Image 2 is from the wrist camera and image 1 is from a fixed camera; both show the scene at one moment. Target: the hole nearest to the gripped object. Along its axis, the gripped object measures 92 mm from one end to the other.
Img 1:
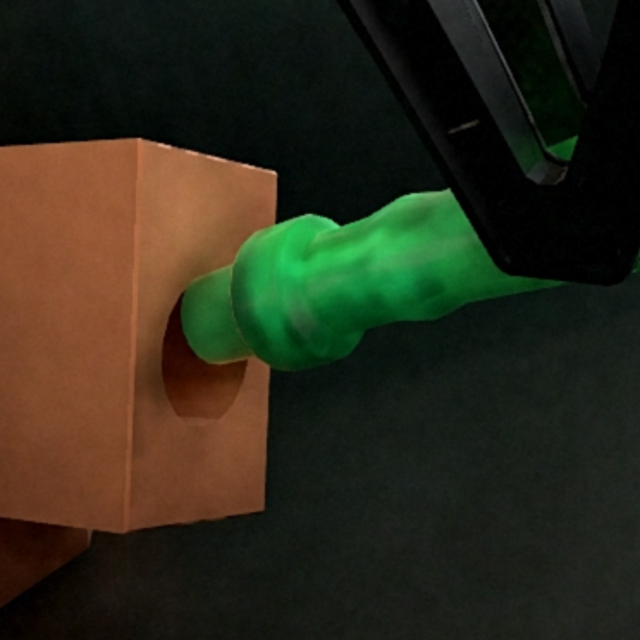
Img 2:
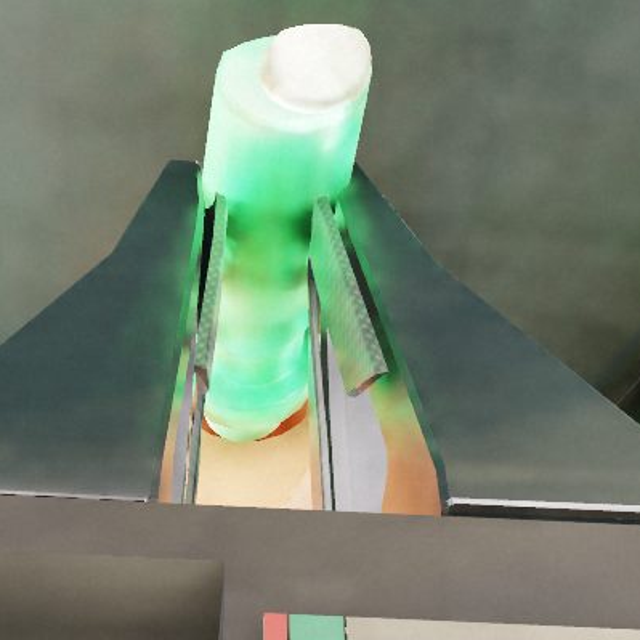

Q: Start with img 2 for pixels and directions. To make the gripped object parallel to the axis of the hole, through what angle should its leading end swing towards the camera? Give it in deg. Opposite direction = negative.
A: 16

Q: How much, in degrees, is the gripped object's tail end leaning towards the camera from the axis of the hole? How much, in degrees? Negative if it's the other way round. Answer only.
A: 16

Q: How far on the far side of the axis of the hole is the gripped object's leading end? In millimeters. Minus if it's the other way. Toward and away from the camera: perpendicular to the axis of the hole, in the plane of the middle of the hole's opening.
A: -4.4

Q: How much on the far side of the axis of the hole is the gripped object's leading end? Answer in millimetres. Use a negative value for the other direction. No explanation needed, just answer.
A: -4.4

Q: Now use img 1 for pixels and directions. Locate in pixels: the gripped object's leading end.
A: [208, 320]

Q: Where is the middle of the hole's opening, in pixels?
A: [207, 350]

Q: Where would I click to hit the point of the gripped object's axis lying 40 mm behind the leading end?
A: [455, 241]

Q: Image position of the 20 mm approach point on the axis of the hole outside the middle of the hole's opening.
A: [335, 356]

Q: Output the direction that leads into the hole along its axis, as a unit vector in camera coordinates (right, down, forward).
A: [-0.86, -0.04, 0.52]

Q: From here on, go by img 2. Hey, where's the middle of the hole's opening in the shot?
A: [248, 389]

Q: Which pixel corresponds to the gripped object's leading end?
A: [245, 406]

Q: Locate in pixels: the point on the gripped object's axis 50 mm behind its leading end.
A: [268, 251]

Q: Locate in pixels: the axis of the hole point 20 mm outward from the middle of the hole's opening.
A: [257, 300]

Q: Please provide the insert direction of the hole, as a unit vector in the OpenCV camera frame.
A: [-0.07, 0.71, 0.70]

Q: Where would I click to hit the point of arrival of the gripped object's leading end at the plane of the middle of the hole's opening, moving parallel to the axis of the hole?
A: [244, 412]

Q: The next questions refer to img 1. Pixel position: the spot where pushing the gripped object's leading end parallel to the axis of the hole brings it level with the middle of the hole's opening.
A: [200, 320]
